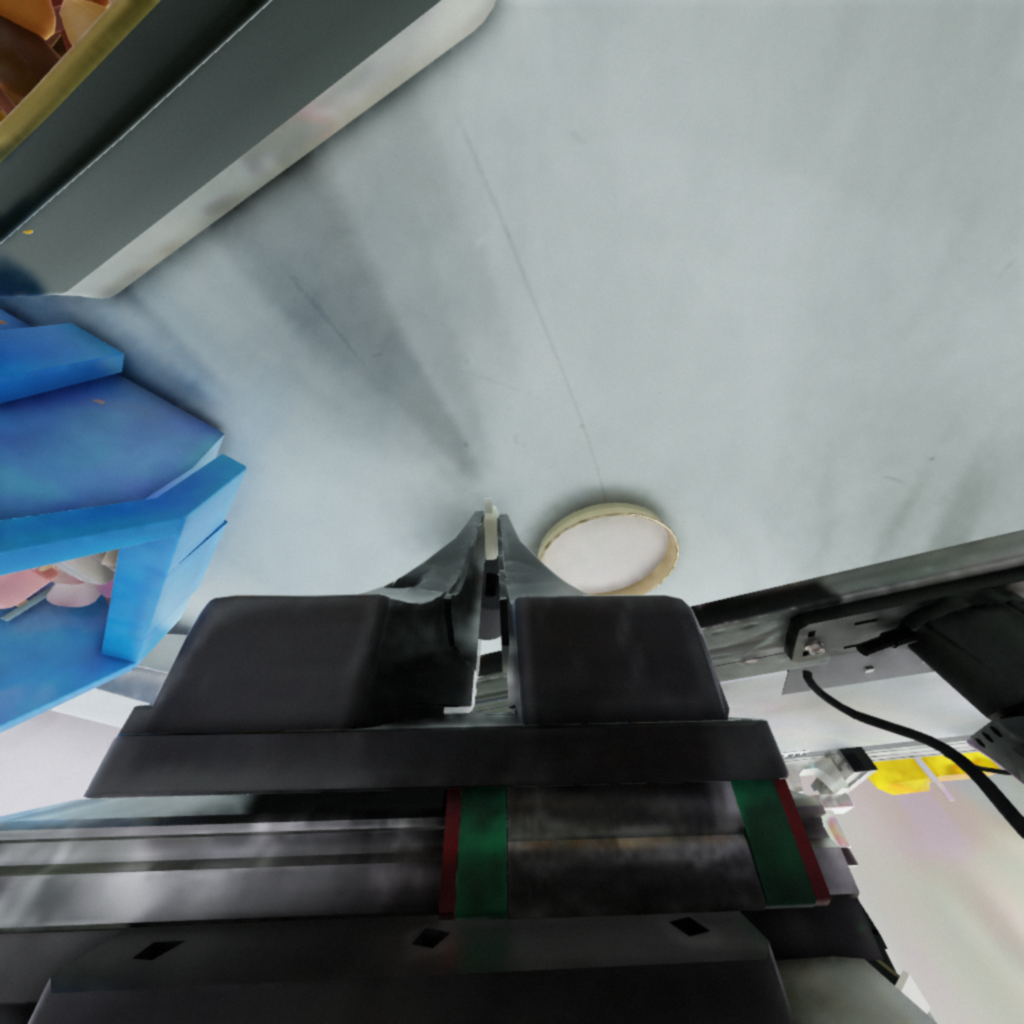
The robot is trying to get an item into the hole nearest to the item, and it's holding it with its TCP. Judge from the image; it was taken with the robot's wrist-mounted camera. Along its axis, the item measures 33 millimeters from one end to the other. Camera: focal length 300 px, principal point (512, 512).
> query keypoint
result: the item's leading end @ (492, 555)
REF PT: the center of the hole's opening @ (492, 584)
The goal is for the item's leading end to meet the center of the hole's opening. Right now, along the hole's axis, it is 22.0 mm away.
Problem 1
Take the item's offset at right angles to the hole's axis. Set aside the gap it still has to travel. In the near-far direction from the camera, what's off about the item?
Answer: It's too far from the camera.
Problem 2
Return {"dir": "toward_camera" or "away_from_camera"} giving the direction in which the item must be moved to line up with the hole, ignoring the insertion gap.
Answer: {"dir": "toward_camera"}
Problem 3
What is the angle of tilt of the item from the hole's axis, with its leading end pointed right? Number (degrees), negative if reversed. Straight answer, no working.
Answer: 10
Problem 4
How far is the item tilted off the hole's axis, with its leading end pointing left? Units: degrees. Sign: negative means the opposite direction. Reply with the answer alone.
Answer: -10
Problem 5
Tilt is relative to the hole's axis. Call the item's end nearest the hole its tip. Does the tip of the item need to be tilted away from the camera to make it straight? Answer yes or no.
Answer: yes
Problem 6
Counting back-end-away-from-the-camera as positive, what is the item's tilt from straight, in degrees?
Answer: 8 degrees
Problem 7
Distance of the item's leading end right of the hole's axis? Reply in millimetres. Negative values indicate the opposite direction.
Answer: -3.2
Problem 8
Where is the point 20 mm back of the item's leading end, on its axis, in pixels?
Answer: (491, 522)
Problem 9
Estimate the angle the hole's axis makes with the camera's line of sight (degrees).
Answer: 38
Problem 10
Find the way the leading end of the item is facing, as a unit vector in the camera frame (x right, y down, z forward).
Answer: [-0.01, 0.86, 0.51]
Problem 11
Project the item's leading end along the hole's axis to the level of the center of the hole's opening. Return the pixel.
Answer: (487, 581)
